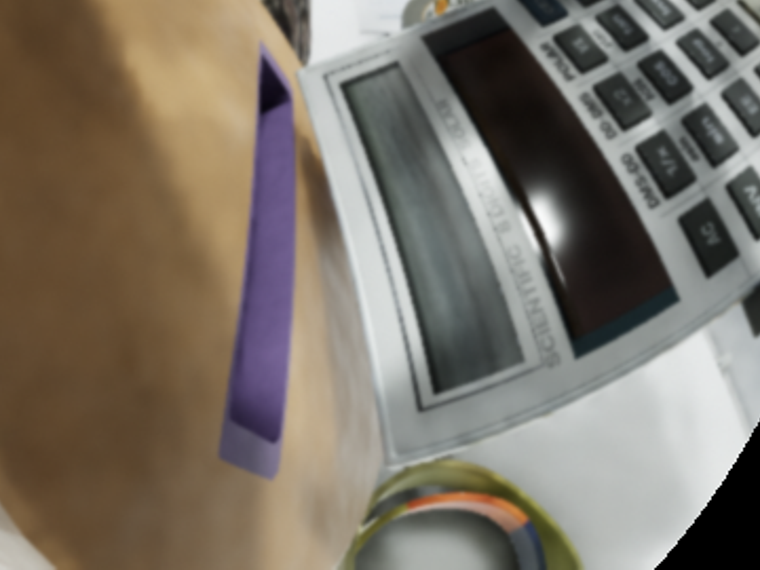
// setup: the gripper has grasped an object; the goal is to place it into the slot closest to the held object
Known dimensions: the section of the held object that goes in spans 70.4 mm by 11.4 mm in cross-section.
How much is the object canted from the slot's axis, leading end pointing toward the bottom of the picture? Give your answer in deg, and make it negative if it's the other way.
-2
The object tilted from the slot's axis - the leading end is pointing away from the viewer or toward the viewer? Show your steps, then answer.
If it were straight, the object would be seen about 75° from end-on
It's seen about 89° from end-on
Its back end leans 89 - 75 = 14° away from the viewer, so its leading end points toward the viewer
Answer: toward
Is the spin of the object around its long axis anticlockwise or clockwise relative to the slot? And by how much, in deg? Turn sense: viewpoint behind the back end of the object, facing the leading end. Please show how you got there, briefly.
Across its leading end, its midline runs from (300, 89) to (385, 471)
Matched to the slot, that would run from (308, 111) to (383, 463)
So it's rolled about 10° anticlockwise
Answer: anticlockwise, 10°
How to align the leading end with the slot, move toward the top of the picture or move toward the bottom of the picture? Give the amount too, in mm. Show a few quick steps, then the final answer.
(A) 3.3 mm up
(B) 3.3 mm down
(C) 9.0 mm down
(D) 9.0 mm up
Leading end at (343, 241), slot at (275, 204)
Gap along the axis ≈ 7.6 mm
Pushed straight in, it lands at (300, 256)
Its miss has a component of 56.8 px toward the bottom of the picture
Scale that way ≈ 6.31 px/mm
Offset = 56.8 / 6.31 = 9.0 mm
Answer: D
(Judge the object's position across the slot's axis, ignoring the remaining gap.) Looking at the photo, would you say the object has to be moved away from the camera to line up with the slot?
No
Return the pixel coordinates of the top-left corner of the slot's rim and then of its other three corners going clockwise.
(260, 51), (291, 96), (278, 449), (226, 417)
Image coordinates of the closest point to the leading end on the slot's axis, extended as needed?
(319, 188)
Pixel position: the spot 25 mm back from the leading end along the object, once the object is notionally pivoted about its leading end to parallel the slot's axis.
(497, 179)
